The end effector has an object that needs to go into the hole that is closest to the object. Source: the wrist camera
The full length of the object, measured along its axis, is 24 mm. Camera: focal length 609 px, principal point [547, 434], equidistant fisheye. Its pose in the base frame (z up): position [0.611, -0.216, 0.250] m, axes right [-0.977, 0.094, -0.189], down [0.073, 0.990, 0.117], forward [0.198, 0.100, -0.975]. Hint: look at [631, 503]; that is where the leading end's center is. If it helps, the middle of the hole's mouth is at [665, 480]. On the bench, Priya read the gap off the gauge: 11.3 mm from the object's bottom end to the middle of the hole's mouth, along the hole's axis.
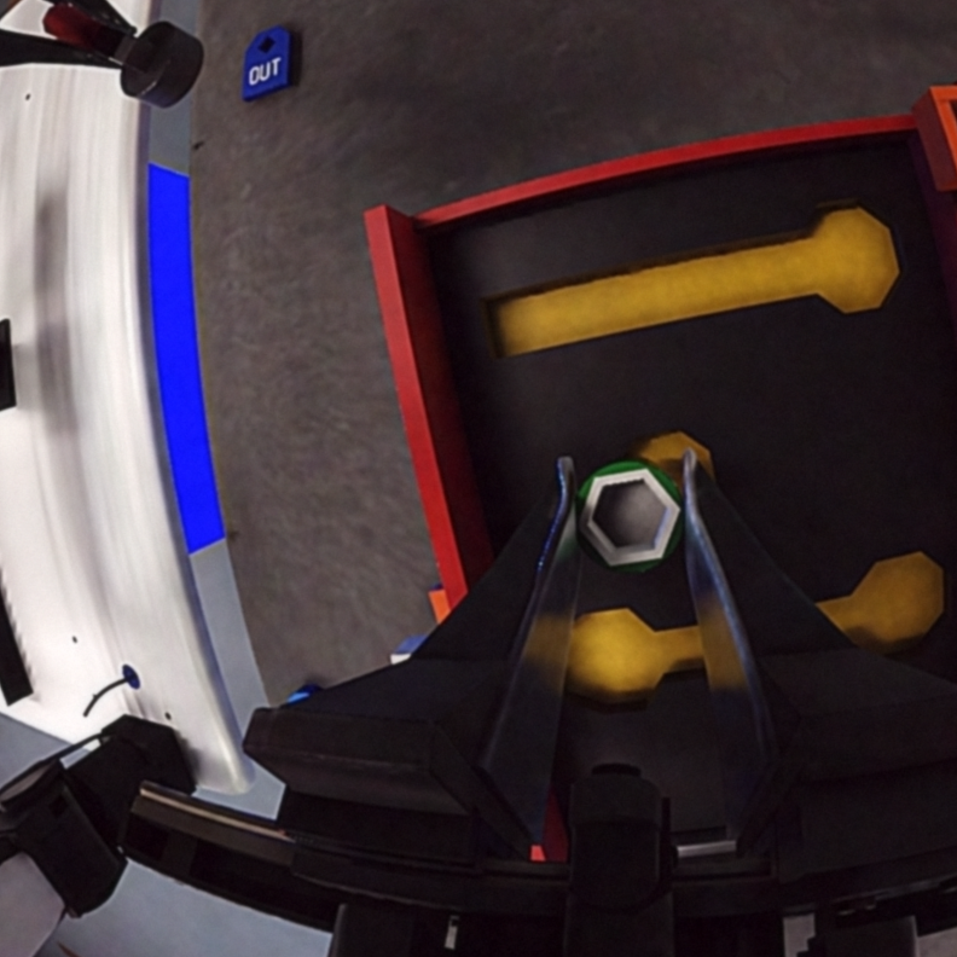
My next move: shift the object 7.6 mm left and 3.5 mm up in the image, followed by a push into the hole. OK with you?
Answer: No. That move goes the wrong way. Swing the object's tail end 6.4° down in the image, pivoting on its leading end. Move the object 7.6 mm right and 3.5 mm up in the image. Then push it straight in.

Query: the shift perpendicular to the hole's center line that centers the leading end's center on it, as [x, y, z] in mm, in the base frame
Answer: [-7.9, -2.7, 0.0]

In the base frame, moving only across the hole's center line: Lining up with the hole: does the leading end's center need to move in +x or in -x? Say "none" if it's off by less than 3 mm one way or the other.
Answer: -x

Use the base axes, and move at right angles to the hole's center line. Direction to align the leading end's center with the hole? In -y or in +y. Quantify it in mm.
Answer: -y, 2.7 mm

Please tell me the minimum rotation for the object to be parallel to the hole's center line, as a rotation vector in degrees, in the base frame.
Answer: [-6, 2, 0]
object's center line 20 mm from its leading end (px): [629, 515]
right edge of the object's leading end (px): [679, 504]
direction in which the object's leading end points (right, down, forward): [0.16, -0.01, 0.99]
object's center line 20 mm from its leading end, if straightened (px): [626, 526]
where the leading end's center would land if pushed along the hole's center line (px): [634, 493]
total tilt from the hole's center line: 6.6°
